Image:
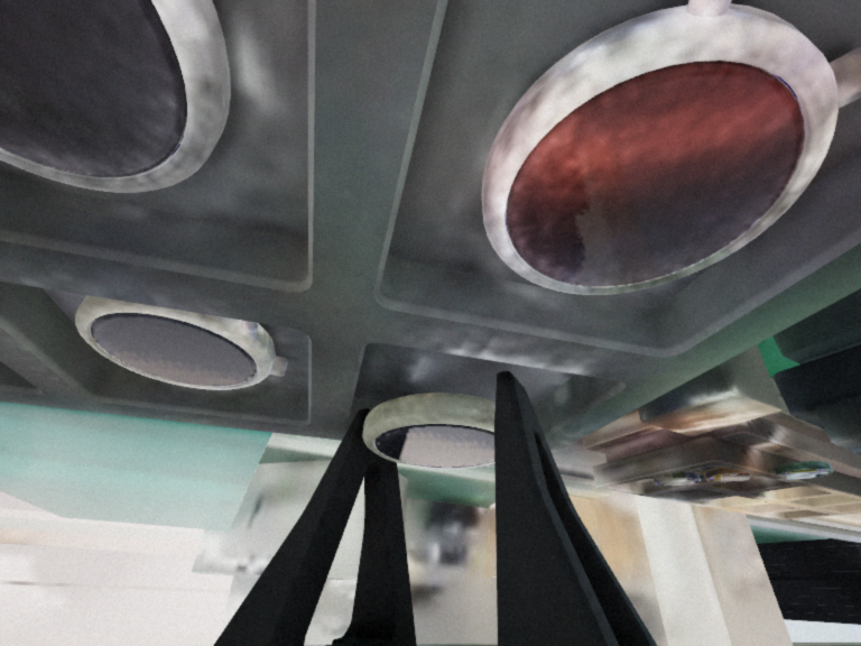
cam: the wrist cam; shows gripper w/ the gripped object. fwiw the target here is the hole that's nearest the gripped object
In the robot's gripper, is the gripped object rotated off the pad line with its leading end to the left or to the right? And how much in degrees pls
1° right
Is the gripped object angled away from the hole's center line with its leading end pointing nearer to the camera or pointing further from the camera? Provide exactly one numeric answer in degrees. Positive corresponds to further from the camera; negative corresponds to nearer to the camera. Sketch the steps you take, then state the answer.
If it were straight, the gripped object would be seen about 70° from end-on
It's seen about 69° from end-on
Its tail end leans 70 - 69 = 1° nearer to the camera, so its leading end points further from the camera
Answer: 1
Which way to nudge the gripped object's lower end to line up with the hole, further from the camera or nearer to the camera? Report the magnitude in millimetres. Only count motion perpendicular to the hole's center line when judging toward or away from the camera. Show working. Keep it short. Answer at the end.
Leading end at [442, 421], hole at [464, 410]
Gap along the axis ≈ 2.1 mm
Pushed straight in, it lands at [442, 414]
Its miss has a component of 3.8 px further from the camera
Scale that way ≈ 1.26 px/mm
Offset = 3.8 / 1.26 = 3.0 mm
Answer: 3.0 mm nearer
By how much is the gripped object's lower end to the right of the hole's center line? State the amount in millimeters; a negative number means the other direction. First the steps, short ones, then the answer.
Leading end at [442, 421], hole at [464, 410]
Gap along the axis ≈ 2.1 mm
Pushed straight in, it lands at [442, 414]
Its miss has a component of 21.8 px to the left
Scale that way ≈ 3.39 px/mm
Offset = 21.8 / 3.39 = 6.4 mm
Answer: -6.4
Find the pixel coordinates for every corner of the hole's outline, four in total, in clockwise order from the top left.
[364, 340], [631, 383], [522, 451], [343, 430]
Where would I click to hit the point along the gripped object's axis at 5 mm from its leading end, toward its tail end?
[442, 437]
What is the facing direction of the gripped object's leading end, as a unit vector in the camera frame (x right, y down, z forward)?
[0.03, -0.82, 0.57]
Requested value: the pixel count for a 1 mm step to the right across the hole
3.4
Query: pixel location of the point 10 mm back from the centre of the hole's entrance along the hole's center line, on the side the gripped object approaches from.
[464, 445]
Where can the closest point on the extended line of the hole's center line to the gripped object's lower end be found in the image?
[464, 417]
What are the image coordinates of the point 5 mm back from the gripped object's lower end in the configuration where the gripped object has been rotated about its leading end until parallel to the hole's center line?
[442, 437]
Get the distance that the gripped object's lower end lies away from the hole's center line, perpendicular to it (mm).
7.1
